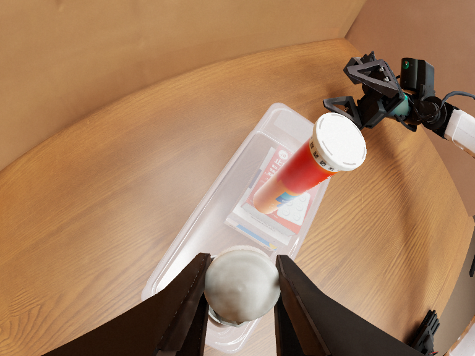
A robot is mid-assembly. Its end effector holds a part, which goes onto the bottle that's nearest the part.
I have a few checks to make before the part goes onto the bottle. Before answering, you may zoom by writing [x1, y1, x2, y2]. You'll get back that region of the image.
[150, 186, 320, 356]
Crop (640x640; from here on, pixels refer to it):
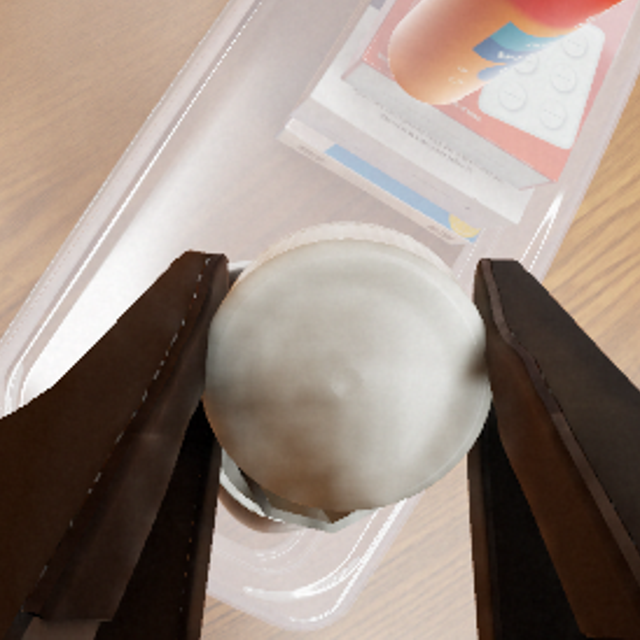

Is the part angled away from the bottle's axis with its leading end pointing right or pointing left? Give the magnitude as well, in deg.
right, 13 deg

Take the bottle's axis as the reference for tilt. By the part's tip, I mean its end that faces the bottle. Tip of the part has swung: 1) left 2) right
2

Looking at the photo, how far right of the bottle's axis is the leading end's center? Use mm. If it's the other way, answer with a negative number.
-0.4

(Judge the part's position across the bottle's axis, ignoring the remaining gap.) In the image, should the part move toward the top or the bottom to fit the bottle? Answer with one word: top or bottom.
bottom

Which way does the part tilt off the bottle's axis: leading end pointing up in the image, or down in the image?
up

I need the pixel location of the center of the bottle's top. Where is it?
[326, 448]

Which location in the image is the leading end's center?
[347, 348]

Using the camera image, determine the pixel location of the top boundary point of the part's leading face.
[346, 222]

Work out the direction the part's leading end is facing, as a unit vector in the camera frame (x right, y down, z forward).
[0.02, 0.21, 0.98]

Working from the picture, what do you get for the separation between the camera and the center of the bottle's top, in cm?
11.6 cm

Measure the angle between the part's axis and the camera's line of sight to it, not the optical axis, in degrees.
13 deg

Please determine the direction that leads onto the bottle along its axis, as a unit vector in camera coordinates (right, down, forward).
[-0.21, 0.34, 0.92]

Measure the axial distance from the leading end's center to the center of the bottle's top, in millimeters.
13.1 mm

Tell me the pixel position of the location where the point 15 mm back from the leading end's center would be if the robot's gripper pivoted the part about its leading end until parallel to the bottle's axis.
[381, 360]

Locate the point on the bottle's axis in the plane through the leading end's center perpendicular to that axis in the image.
[350, 469]

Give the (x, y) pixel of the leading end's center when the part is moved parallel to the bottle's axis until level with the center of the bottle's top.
[324, 339]
